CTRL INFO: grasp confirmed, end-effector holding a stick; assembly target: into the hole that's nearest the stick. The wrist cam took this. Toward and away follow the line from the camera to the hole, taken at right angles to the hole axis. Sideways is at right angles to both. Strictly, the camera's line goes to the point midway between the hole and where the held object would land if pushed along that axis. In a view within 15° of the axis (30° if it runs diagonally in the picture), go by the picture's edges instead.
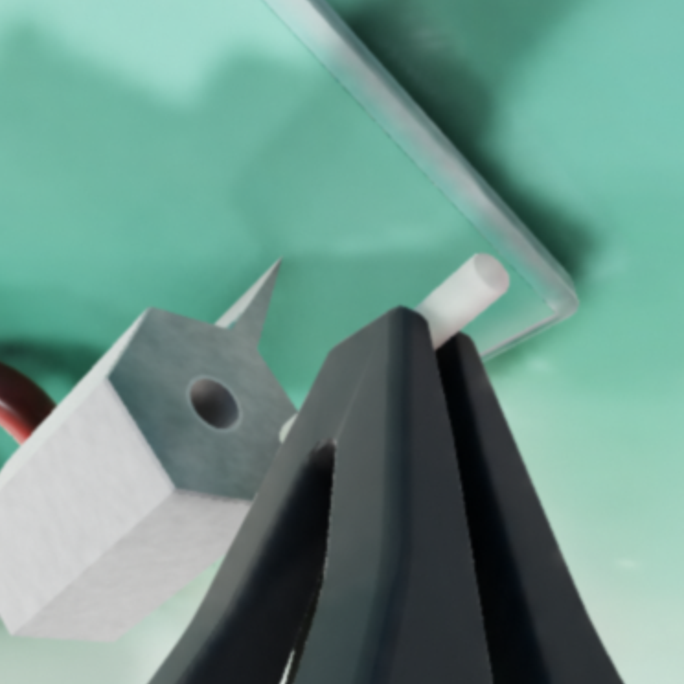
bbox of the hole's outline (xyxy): [190, 379, 238, 428]
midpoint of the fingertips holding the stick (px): (400, 338)
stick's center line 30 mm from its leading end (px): (445, 311)
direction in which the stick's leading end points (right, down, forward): [-0.53, 0.55, 0.64]
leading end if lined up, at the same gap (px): (258, 362)
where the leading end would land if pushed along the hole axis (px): (248, 480)
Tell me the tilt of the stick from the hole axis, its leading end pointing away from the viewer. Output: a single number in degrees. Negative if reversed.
9
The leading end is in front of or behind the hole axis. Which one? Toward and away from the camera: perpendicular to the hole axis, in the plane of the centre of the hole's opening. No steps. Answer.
in front
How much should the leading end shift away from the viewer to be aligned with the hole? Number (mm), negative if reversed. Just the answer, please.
5
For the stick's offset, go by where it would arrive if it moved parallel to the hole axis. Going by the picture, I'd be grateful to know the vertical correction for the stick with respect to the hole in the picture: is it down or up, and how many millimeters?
Up, 10 mm
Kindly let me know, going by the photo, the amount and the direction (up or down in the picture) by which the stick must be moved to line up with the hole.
Up, 10 mm
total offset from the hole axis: 11 mm
